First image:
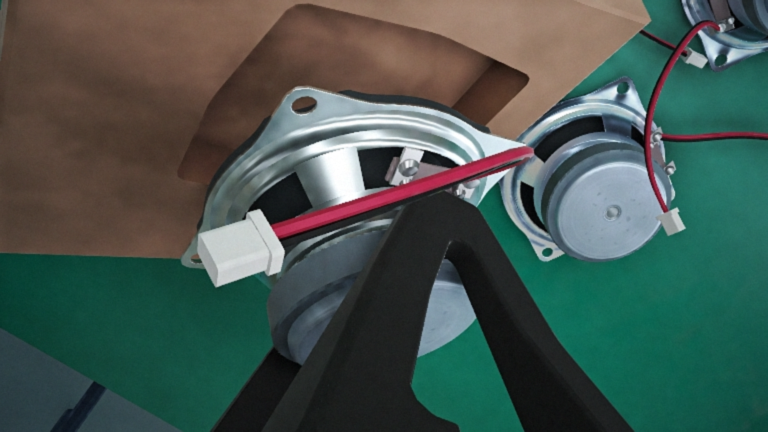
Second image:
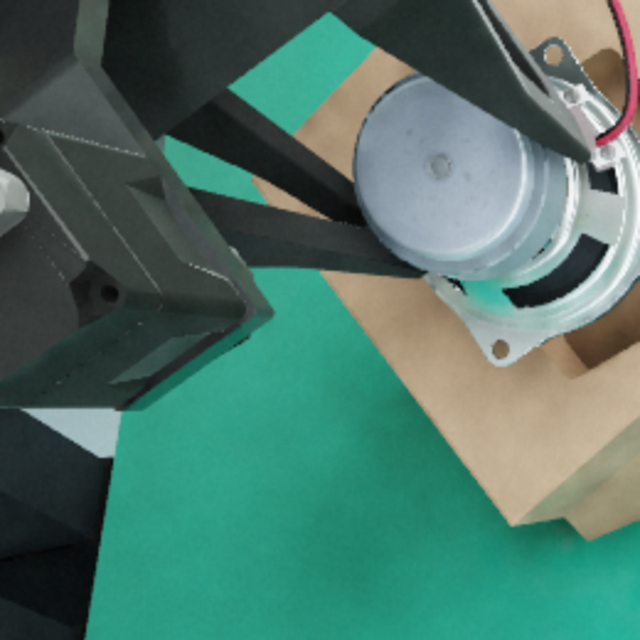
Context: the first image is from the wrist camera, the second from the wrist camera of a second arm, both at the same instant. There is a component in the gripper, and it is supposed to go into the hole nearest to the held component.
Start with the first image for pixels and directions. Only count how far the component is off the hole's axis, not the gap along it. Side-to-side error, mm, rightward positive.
-3 mm
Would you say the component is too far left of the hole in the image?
Yes
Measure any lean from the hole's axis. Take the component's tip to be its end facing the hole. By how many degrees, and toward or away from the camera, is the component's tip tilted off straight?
6.2 degrees, away from the camera.
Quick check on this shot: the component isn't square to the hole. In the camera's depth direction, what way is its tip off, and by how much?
Away from the camera, 6.2°
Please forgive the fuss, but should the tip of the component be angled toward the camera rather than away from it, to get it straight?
Yes
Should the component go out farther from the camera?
No
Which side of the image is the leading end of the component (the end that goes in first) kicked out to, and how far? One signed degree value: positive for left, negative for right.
3.2°
